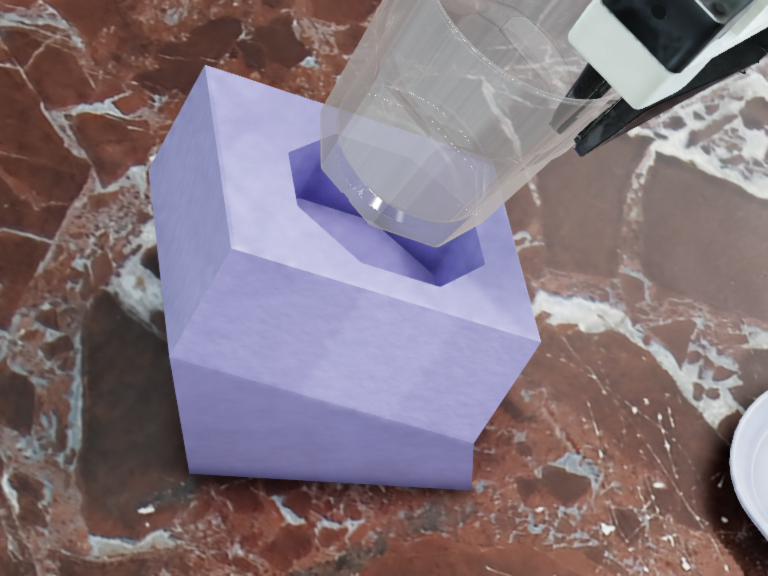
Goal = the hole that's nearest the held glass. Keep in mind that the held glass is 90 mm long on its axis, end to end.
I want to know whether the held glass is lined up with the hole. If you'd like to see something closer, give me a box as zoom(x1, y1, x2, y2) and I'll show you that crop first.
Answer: zoom(100, 0, 540, 440)
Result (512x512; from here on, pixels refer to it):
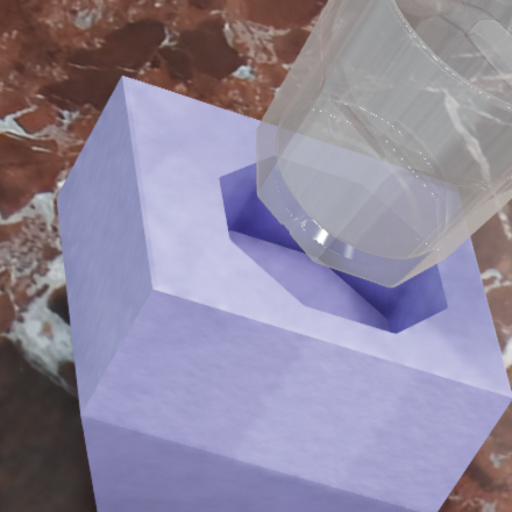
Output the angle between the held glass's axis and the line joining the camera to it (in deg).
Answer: 50
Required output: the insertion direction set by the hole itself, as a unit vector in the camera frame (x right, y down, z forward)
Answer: [-0.45, 0.72, 0.53]
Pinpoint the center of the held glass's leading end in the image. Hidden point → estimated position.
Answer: (348, 197)
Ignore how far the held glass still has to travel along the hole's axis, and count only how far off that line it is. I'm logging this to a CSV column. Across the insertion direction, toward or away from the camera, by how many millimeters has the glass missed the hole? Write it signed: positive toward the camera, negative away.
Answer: -13.4
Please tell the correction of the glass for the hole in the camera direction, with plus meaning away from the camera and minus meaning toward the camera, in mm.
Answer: -13.4 mm
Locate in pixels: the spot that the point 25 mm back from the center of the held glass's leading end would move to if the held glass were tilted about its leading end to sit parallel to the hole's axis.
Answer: (387, 132)
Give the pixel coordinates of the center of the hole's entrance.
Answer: (333, 242)
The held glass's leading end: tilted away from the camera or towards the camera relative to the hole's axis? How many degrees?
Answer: 11° away
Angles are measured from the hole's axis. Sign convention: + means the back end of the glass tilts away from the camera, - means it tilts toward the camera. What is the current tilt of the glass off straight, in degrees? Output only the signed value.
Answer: -11
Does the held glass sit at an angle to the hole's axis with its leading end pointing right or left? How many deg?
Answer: 6° left
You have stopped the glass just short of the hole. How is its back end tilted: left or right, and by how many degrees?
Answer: Right, 6°
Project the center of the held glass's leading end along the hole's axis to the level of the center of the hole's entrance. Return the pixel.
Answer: (336, 217)
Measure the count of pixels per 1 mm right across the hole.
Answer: 3.5
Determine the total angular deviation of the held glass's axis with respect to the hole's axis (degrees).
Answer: 12
